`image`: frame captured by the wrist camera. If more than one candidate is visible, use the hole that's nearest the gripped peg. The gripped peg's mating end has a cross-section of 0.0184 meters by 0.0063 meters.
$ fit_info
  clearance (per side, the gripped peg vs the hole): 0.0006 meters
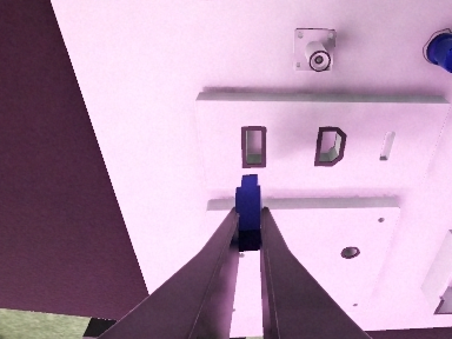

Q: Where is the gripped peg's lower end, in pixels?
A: (251, 192)
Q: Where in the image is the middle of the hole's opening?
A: (253, 147)
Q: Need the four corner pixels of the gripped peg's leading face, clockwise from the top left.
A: (242, 174), (257, 173), (261, 209), (246, 210)
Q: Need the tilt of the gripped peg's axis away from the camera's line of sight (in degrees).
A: 36.9°
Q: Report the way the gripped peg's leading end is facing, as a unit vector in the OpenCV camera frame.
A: [-0.06, -0.45, 0.89]
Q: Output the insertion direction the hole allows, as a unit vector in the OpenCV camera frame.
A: [-0.07, -0.53, 0.85]
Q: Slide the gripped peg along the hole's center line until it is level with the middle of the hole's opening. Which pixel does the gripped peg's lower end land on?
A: (253, 158)
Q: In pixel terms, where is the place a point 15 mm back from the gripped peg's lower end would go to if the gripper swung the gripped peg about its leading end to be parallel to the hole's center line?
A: (250, 220)
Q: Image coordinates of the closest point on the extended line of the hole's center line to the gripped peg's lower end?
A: (252, 181)
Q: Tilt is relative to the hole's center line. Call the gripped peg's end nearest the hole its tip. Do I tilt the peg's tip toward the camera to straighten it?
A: Yes.
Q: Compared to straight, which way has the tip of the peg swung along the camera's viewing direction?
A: Away from the camera
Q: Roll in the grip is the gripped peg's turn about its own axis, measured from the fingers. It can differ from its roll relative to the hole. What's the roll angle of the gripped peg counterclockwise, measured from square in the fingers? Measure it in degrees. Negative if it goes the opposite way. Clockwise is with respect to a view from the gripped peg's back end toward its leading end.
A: 5.4
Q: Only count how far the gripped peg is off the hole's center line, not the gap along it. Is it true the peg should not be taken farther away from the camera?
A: Yes
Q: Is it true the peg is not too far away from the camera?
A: No
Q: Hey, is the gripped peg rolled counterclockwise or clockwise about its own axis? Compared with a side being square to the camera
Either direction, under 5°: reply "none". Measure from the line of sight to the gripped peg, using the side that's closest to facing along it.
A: counterclockwise
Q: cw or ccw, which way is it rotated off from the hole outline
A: ccw
